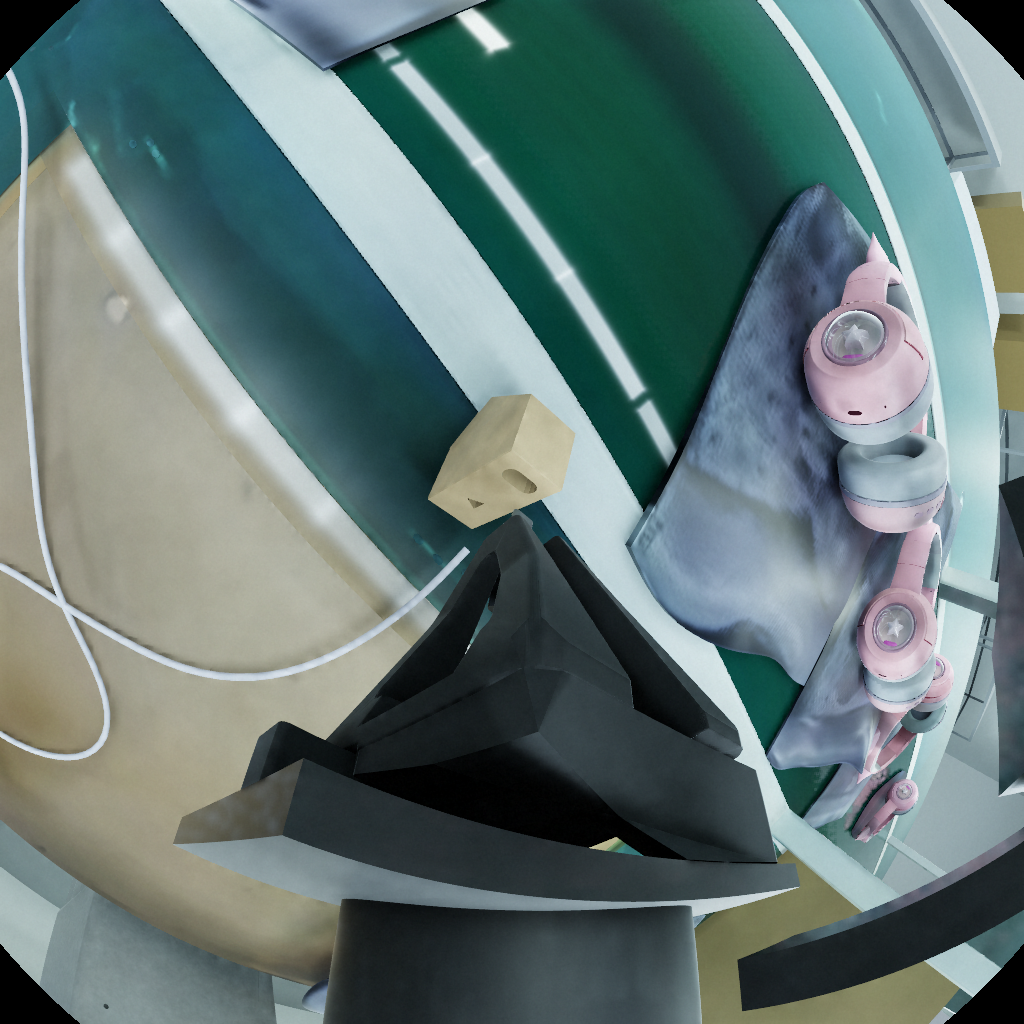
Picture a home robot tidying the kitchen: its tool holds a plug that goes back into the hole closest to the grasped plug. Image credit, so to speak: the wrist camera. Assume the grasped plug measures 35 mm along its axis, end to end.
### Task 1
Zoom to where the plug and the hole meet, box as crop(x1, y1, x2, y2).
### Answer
crop(480, 440, 590, 550)
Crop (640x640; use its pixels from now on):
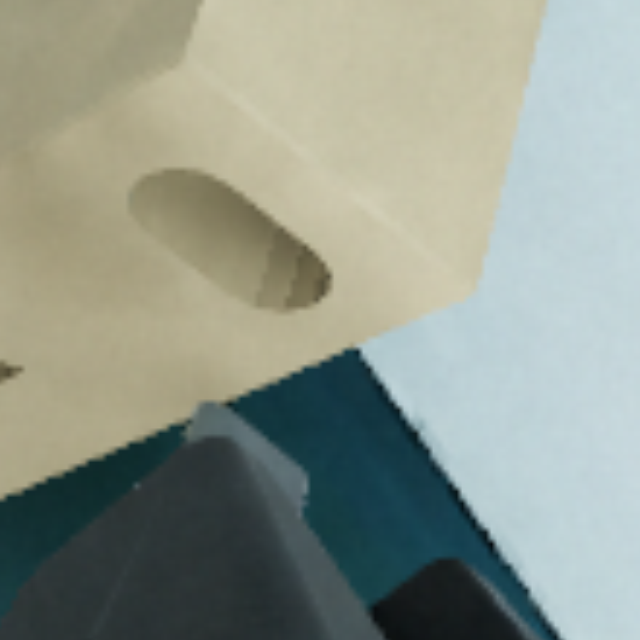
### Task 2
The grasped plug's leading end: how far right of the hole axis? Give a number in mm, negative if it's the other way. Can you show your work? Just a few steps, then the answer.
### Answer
Leading end at (251, 447), hole at (229, 241)
Gap along the axis ≈ 10.1 mm
Pushed straight in, it lands at (294, 302)
Its miss has a component of 79.5 px right
Scale that way ≈ 17.81 px/mm
Offset = 79.5 / 17.81 = 4.5 mm
Answer: 4.5
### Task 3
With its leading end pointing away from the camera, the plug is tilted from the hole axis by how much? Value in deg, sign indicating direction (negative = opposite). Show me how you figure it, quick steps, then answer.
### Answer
Leading end at (251, 447)
10 mm back along its center line: (208, 588)
If it were straight, that would be at (206, 600)
The difference has a component of 11.1 px toward the camera
At about 9.31 px/mm, that's 11.1 / 9.31 = 1.2 mm
Its rear end leans asin(1.2 / 10) = 7° that way, so its leading end points away from the camera
Answer: 7
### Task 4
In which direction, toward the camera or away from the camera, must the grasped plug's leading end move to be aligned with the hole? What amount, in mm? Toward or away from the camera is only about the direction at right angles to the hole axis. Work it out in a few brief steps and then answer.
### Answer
Leading end at (251, 447), hole at (229, 241)
Gap along the axis ≈ 10.1 mm
Pushed straight in, it lands at (294, 302)
Its miss has a component of 38.9 px away from the camera
Scale that way ≈ 10.5 px/mm
Offset = 38.9 / 10.5 = 3.7 mm
Answer: Toward, 3.7 mm
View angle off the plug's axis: 51 degrees
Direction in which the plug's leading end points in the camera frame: [0.24, -0.73, 0.64]
